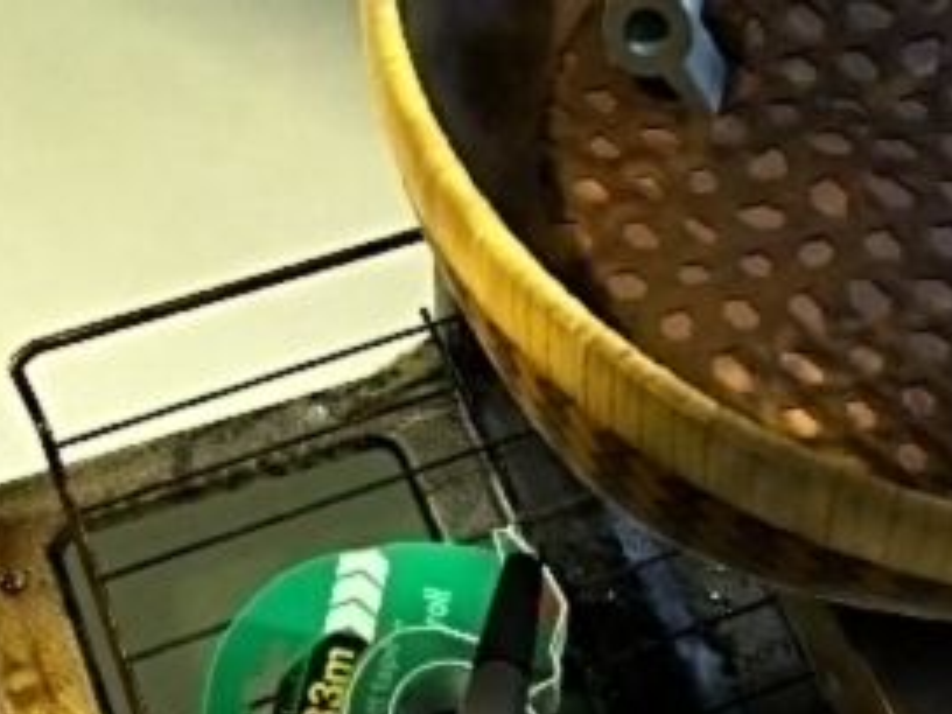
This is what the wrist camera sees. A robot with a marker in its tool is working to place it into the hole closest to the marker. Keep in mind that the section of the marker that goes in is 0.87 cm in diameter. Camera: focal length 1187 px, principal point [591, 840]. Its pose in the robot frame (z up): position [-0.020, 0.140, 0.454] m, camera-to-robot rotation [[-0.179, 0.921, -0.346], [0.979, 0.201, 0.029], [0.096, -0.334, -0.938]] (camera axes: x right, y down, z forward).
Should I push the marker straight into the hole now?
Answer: No. Tilt the marker's rear end 10° away from the camera, pivoting on its leading end. Then guide it straight in.
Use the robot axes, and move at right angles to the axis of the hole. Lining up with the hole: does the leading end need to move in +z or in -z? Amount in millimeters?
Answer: 0 mm
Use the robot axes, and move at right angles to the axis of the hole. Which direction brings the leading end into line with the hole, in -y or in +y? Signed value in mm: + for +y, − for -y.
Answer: 0
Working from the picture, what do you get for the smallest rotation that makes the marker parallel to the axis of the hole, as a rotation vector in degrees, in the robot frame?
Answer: [0, 10, -2]
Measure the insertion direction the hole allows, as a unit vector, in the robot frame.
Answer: [-1.00, 0.00, 0.00]
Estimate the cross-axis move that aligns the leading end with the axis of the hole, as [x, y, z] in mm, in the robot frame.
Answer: [0.0, -0.4, 0.4]
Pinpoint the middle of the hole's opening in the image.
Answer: [647, 32]
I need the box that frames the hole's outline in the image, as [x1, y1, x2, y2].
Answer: [623, 8, 671, 56]
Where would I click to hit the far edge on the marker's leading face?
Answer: [520, 578]
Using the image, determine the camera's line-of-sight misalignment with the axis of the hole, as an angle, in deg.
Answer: 36
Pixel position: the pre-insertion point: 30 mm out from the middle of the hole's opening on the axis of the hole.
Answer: [623, 135]
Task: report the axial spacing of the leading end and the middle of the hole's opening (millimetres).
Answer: 132
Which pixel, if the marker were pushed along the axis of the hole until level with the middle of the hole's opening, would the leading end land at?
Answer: [649, 34]
